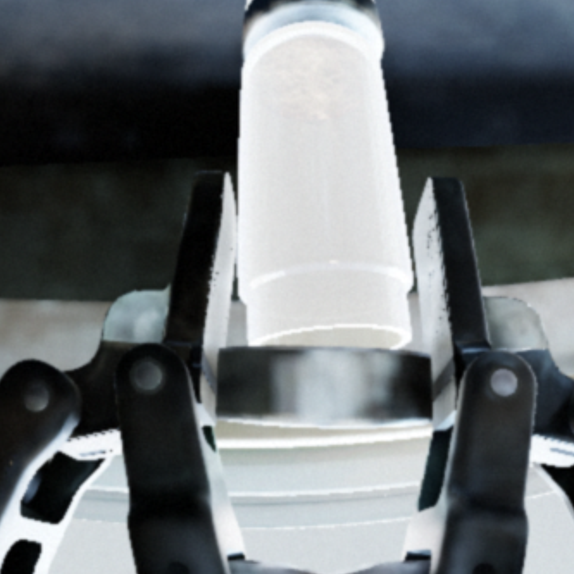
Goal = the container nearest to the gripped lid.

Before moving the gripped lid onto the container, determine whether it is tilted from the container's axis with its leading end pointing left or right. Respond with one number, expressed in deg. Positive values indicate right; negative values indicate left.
5

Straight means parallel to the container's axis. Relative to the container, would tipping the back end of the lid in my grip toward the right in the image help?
Yes

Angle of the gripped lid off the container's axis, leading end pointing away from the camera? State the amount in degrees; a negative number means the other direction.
-7

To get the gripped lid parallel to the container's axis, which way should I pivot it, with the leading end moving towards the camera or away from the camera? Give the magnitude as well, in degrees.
away, 7°

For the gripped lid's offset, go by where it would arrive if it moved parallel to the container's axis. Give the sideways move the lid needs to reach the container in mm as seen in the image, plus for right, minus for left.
+2 mm

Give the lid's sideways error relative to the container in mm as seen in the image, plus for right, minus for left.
-2 mm

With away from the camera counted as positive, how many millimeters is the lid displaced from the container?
-17 mm

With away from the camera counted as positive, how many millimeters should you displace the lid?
17 mm
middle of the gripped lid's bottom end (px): (323, 357)
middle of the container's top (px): (330, 346)
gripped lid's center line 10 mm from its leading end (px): (322, 406)
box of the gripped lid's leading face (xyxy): [214, 345, 433, 365]
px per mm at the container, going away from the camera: 1.0
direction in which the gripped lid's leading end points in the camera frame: [0.01, -0.90, 0.43]
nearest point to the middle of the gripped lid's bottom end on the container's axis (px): (332, 372)
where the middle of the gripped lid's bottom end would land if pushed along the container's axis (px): (321, 328)
